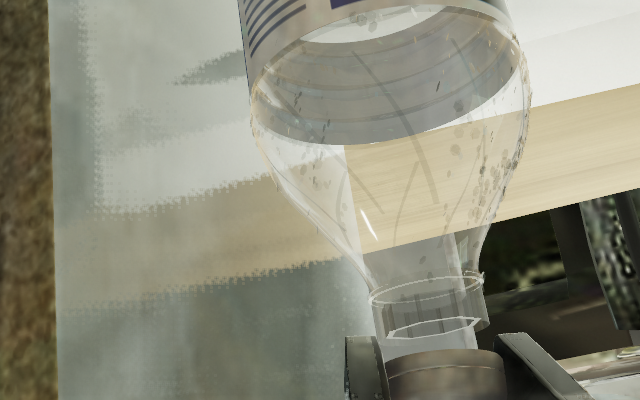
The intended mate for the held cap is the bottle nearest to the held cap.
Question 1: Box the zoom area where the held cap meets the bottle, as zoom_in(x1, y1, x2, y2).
zoom_in(360, 190, 570, 400)
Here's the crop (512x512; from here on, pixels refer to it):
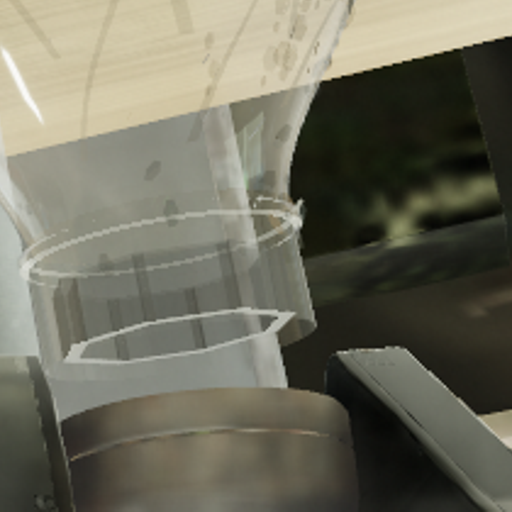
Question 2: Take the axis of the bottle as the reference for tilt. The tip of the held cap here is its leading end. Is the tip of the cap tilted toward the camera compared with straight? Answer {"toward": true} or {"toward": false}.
{"toward": false}
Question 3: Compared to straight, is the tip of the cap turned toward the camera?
No
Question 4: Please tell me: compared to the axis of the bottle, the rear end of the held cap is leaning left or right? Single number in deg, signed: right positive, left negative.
-4
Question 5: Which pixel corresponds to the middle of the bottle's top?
[177, 337]
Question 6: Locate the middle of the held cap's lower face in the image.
[194, 424]
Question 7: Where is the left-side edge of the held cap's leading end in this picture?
[45, 439]
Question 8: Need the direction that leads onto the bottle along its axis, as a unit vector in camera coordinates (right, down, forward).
[-0.15, -0.93, 0.35]
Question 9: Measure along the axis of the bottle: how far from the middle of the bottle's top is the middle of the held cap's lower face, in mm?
7 mm
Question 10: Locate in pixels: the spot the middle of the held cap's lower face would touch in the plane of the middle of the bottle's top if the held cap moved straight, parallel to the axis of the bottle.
[177, 340]
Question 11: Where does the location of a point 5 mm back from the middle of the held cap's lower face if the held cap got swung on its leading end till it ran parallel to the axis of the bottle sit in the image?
[206, 482]
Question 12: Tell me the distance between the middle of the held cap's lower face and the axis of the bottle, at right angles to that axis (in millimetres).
2
